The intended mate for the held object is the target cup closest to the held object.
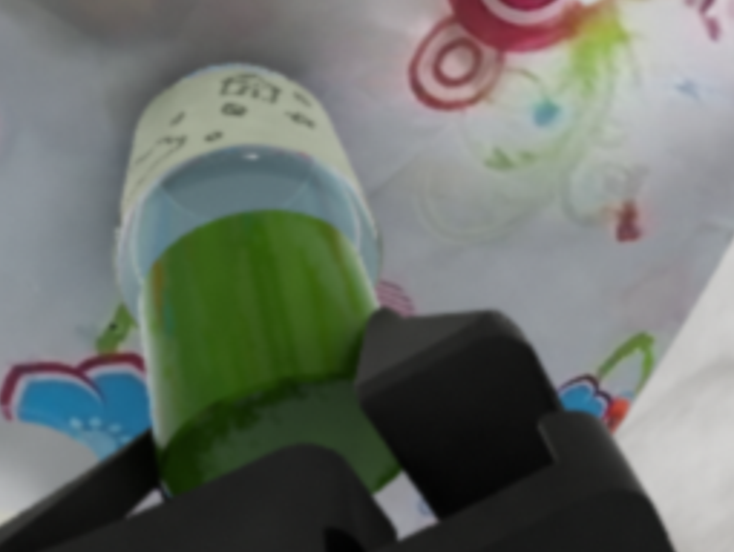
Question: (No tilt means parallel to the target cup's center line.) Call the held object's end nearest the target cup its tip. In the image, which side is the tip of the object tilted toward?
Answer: Left
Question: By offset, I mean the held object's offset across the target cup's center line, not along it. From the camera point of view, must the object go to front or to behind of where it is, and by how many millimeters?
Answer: To behind, 4 mm
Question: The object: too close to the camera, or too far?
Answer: Too close
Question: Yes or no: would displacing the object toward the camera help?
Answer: No
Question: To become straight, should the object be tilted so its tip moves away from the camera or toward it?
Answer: It should be tilted so its tip moves away from the camera.
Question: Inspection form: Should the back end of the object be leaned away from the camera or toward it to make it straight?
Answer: The back end should be leaned 10° toward the camera.
